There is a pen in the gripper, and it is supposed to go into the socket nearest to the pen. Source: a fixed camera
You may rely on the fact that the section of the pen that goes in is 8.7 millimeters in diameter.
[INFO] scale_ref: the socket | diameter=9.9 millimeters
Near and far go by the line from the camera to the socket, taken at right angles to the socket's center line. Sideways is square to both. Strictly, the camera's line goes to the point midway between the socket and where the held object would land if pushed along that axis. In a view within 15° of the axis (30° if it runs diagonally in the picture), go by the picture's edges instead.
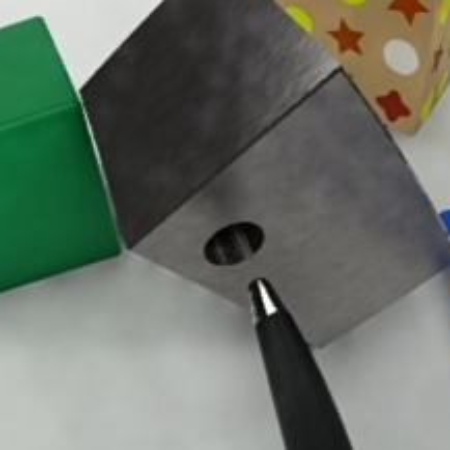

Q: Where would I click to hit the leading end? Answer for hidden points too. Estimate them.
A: (257, 282)
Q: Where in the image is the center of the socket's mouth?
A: (234, 244)
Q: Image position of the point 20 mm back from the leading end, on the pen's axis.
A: (303, 405)
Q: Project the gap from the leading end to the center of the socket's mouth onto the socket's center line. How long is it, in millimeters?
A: 7 mm
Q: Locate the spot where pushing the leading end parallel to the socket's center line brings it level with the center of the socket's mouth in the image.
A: (242, 248)
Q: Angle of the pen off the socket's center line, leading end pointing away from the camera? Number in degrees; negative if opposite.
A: 0.9
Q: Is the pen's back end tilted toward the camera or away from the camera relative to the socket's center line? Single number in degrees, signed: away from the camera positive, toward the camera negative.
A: -0.9
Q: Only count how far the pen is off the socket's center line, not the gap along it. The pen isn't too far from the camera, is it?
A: Yes, it is.
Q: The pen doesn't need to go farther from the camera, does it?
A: No, it doesn't.
